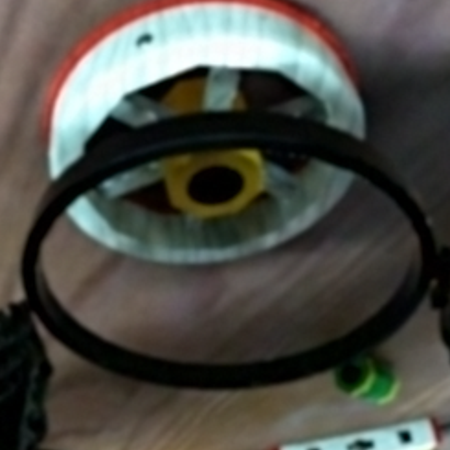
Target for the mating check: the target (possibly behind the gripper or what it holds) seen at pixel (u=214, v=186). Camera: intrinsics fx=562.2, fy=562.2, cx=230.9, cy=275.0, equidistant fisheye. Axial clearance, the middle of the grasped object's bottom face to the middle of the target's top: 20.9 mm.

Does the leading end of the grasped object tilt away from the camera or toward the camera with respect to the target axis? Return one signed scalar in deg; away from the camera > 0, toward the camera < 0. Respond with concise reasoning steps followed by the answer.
If it were straight, the grasped object would be seen about 57° from end-on
It's seen about 53° from end-on
Its tail end leans 57 - 53 = 4° toward the camera, so its leading end points away from the camera
So: 4
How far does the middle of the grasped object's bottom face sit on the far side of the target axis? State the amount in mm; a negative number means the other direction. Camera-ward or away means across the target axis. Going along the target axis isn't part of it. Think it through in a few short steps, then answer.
Leading end at (228, 273), target at (214, 186)
Gap along the axis ≈ 20.9 mm
Pushed straight on, it lands at (212, 188)
Its miss has a component of 1.0 px away from the camera
Scale that way ≈ 3.33 px/mm
Offset = 1.0 / 3.33 = 0.3 mm
So: 0.3
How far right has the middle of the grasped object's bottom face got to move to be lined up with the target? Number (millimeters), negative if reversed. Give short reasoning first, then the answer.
Leading end at (228, 273), target at (214, 186)
Gap along the axis ≈ 20.9 mm
Pushed straight on, it lands at (212, 188)
Its miss has a component of 2.7 px left
Scale that way ≈ 4.99 px/mm
Offset = 2.7 / 4.99 = 0.5 mm
So: 0.5
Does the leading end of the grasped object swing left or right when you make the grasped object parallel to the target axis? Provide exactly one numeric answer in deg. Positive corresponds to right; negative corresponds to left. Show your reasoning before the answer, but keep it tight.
Leading end at (228, 273)
10 mm back along its center line: (231, 321)
If it were straight, that would be at (238, 322)
The difference has a component of 6.5 px left
At about 5.92 px/mm, that's 6.5 / 5.92 = 1.1 mm
Its tail end leans asin(1.1 / 10) = 6° that way, so its leading end points right
So: -6
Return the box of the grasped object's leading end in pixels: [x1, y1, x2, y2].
[26, 108, 427, 368]
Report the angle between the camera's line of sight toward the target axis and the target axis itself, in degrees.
48°
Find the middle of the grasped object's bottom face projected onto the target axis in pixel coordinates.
(231, 272)
